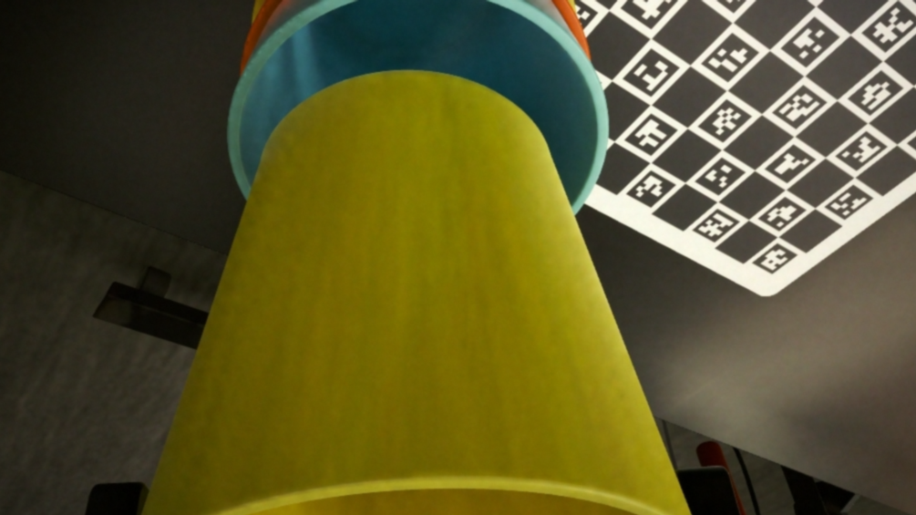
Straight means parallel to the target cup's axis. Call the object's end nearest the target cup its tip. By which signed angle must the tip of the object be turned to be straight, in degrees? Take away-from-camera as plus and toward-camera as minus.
+5°
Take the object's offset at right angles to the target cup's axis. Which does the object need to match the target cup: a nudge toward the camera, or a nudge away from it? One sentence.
It needs a nudge toward the camera.
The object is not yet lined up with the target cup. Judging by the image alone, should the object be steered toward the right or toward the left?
Toward the right
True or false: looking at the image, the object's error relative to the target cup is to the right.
False
